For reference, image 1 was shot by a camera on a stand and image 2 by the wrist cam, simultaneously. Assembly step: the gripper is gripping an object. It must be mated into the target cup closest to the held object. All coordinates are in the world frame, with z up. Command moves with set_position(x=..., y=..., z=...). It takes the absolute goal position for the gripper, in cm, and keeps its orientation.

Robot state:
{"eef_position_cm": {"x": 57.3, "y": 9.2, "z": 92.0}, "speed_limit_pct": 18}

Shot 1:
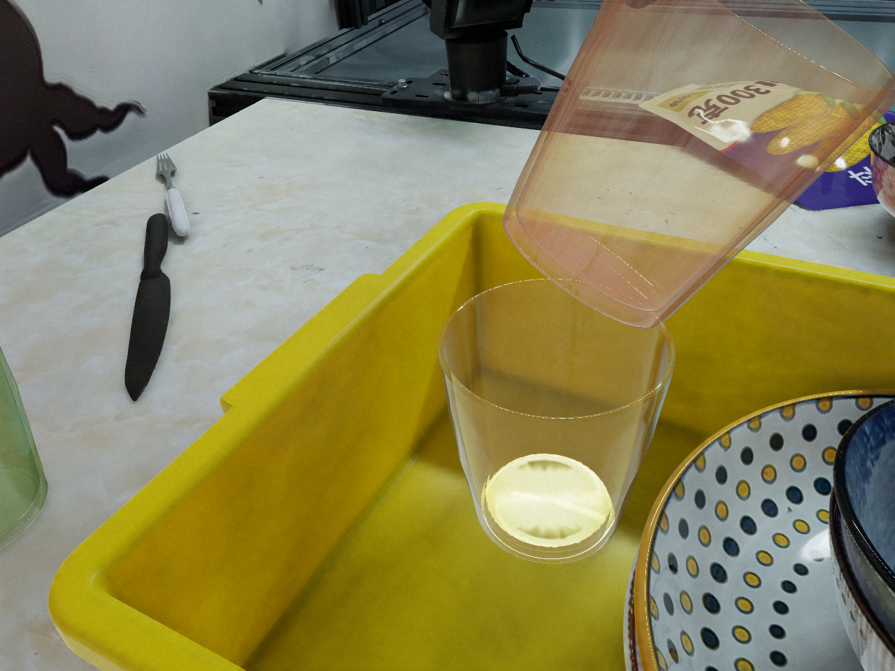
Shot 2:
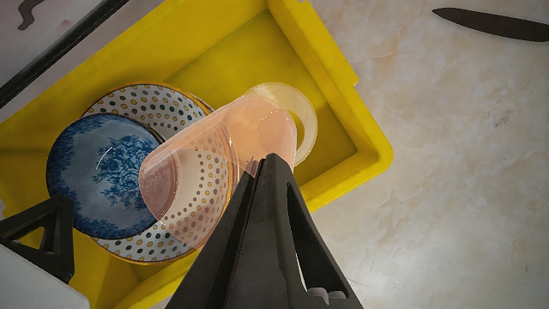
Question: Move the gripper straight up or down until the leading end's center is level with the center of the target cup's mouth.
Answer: set_position(x=57.3, y=9.2, z=89.0)
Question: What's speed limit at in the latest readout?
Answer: 18%
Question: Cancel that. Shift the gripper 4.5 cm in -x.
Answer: set_position(x=52.8, y=9.2, z=92.0)
